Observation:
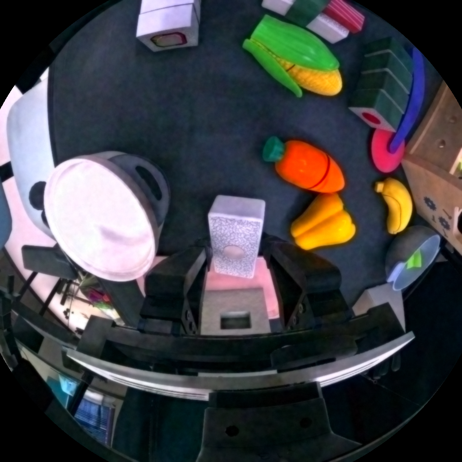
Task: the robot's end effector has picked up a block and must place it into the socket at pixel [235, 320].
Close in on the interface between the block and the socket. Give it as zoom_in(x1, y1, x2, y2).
zoom_in(110, 170, 330, 390)
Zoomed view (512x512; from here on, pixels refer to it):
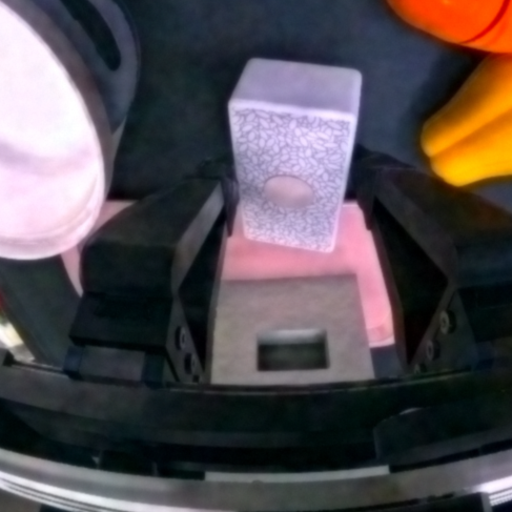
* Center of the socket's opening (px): (292,349)
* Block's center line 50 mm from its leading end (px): (295,135)
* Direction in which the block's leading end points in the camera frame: [0.01, 0.71, 0.70]
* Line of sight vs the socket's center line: 27.0°
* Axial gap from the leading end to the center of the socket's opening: 76 mm
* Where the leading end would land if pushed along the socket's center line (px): (292,320)
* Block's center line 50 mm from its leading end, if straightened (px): (294,118)
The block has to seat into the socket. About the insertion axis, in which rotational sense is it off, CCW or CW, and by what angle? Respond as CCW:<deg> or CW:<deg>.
CW:13.2
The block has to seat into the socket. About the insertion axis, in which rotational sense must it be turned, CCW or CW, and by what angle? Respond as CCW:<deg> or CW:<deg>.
CCW:13.2
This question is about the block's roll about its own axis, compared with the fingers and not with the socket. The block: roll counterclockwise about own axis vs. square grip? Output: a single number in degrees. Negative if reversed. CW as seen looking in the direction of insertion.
-12.6
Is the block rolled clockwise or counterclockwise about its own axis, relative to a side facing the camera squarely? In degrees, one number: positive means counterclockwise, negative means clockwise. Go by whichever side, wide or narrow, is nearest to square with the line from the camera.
-9.6
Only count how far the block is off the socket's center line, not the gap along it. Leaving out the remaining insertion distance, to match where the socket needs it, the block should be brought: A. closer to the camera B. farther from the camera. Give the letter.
A
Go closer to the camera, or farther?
Closer.
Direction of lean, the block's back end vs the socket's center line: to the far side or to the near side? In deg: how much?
Near side, 10.2°
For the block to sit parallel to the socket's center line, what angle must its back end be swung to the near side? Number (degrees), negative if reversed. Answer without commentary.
-10.2
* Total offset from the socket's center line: 19 mm
